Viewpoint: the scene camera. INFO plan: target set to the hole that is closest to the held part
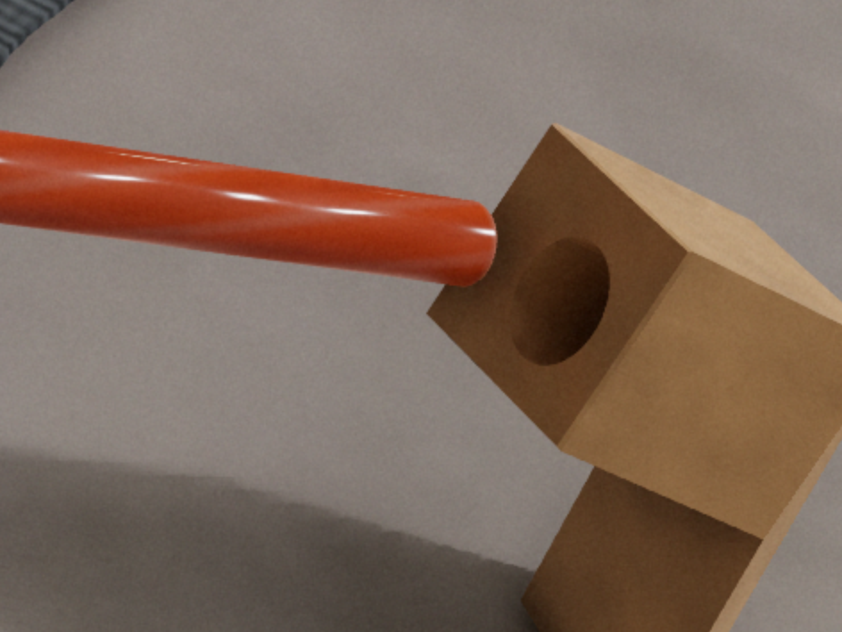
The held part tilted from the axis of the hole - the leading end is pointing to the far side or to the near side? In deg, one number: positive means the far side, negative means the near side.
-1.3

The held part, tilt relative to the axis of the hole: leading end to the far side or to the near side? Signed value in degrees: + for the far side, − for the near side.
-1.3

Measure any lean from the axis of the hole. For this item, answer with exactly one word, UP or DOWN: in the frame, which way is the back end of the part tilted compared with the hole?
DOWN

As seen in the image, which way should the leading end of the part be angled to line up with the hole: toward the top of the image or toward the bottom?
bottom

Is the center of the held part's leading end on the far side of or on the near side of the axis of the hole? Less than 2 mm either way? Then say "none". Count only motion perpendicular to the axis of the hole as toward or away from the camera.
far side

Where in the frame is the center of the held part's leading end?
[471, 244]

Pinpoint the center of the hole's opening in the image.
[559, 301]

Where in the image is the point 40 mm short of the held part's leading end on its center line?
[142, 197]

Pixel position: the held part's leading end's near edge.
[496, 256]

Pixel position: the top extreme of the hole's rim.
[588, 239]

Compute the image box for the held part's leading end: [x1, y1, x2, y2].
[444, 201, 498, 287]

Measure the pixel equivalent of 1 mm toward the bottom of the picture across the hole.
10.1

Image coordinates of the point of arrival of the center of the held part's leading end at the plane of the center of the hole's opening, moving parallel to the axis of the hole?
[508, 261]

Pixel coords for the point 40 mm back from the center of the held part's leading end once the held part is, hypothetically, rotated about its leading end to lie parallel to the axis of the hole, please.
[180, 107]
